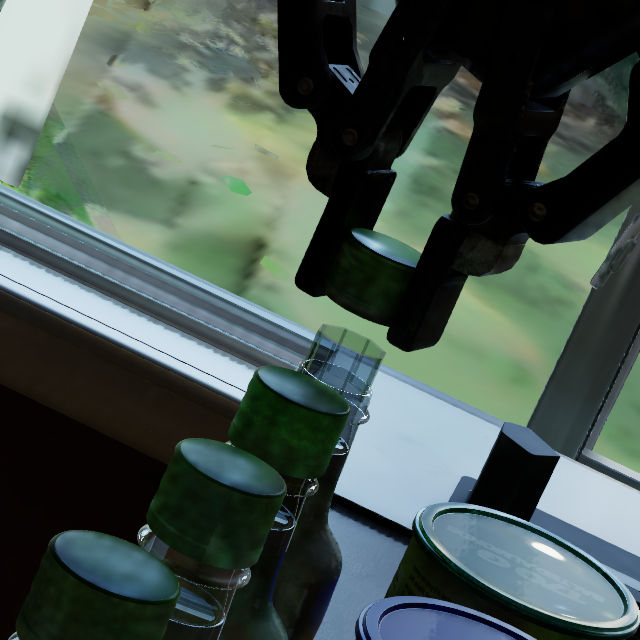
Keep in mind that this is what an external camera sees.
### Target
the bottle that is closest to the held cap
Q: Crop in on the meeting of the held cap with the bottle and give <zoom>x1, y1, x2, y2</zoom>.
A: <zoom>280, 230, 450, 400</zoom>
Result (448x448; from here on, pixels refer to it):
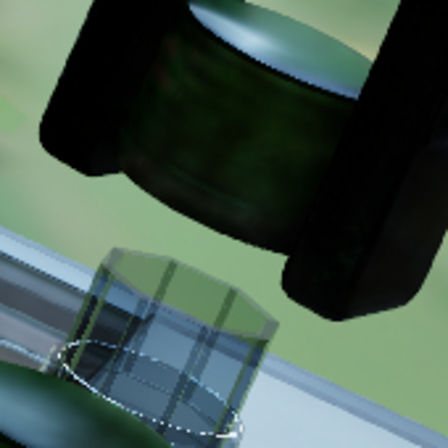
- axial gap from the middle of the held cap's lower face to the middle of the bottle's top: 11.1 mm
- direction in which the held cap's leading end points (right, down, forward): [-0.39, 0.88, 0.27]
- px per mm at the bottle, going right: 9.6
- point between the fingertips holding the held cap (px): (220, 223)
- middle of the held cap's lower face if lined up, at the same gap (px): (232, 198)
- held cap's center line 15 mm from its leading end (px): (284, 71)
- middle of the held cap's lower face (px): (225, 201)
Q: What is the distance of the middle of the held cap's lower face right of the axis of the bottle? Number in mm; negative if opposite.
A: -0.5
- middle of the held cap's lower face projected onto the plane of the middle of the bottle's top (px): (184, 295)
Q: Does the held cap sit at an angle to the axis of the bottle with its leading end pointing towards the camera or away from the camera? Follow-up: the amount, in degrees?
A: away, 0.1 deg
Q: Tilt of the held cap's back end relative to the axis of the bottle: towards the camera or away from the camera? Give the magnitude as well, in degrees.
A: towards, 0.1 deg
